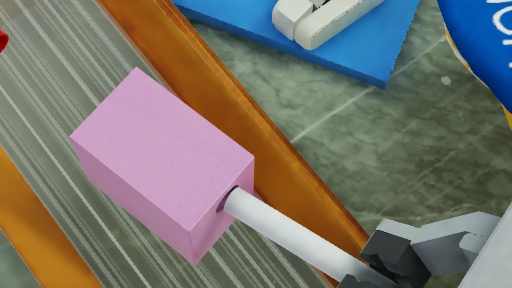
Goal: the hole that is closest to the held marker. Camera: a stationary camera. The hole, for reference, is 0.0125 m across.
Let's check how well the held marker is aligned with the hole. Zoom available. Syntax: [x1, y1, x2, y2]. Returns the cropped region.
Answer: [210, 160, 330, 280]
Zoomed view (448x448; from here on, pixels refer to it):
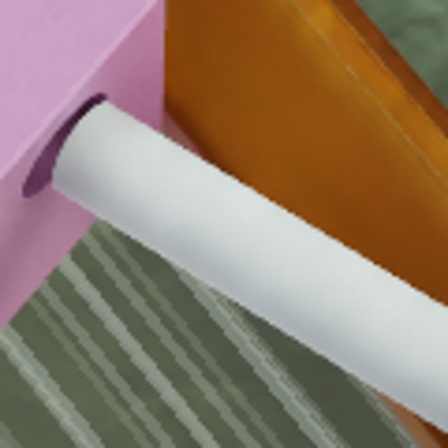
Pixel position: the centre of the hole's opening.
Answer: [64, 145]
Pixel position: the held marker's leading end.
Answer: [82, 146]
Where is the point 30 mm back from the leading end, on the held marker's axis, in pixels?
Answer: [347, 309]
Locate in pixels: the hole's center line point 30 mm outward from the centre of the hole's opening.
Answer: [314, 339]
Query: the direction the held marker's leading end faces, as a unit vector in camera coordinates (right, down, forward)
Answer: [-0.81, -0.48, 0.33]
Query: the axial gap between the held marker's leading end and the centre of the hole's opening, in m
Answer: 0.0017 m
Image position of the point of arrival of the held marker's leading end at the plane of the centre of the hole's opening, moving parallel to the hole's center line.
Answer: [68, 135]
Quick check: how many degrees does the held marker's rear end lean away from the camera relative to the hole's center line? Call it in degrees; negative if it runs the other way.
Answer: -6.9
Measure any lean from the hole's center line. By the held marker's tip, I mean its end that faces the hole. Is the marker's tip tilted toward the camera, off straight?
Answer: No.
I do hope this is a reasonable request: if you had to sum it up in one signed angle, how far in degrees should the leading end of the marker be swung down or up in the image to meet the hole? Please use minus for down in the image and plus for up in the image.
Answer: +6.0°
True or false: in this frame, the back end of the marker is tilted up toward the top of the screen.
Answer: True
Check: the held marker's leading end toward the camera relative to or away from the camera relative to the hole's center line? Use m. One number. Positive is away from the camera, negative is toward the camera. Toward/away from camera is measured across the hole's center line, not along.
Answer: -0.0013
